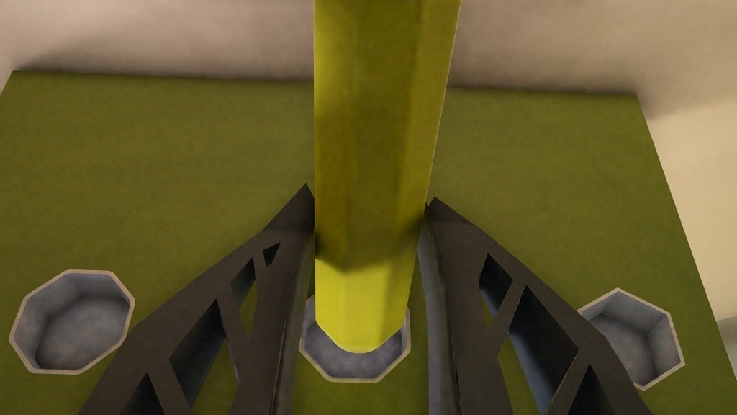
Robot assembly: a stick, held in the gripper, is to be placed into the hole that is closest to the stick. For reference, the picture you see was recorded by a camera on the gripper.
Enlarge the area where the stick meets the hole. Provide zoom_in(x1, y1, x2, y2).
zoom_in(170, 25, 560, 415)
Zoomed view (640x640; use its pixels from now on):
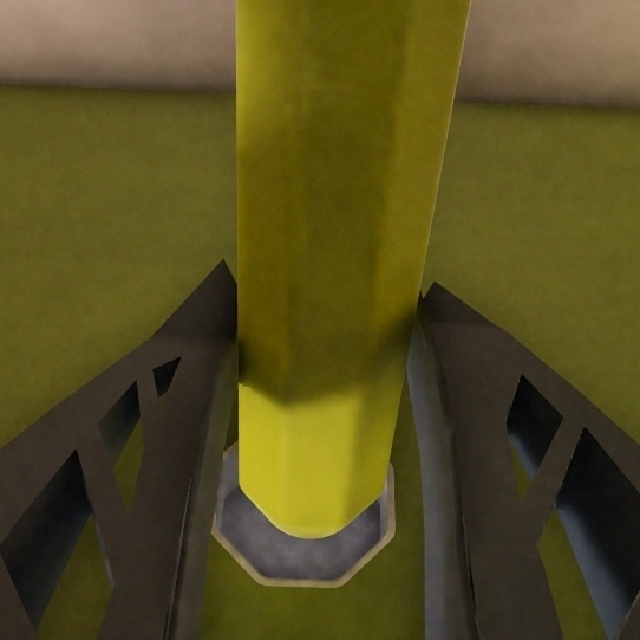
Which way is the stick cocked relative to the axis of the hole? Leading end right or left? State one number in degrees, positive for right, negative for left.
-1
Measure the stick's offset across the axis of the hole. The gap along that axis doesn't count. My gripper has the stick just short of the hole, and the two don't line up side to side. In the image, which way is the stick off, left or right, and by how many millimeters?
Right, 0.8 mm
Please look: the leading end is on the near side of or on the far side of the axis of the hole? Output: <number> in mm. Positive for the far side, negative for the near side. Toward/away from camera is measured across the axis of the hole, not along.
-0.2
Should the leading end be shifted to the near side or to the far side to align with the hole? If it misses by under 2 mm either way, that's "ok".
ok
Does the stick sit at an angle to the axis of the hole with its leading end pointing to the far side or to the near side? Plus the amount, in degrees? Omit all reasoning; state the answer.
Near side, 8 deg
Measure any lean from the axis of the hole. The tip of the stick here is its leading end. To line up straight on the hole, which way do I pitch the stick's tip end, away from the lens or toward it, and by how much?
Away from the lens, 8°
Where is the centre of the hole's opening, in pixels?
(302, 497)
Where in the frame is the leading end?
(309, 496)
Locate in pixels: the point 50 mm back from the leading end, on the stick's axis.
(336, 189)
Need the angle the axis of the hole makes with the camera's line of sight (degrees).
25 deg
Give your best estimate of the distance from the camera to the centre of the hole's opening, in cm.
12.9 cm
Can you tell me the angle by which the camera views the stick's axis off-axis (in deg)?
33 deg
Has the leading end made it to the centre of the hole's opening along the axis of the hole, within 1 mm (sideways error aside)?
Yes
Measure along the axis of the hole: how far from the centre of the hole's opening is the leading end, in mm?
0.8 mm
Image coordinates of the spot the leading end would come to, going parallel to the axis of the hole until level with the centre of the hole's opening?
(309, 499)
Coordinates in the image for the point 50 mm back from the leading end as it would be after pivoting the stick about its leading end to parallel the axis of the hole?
(324, 244)
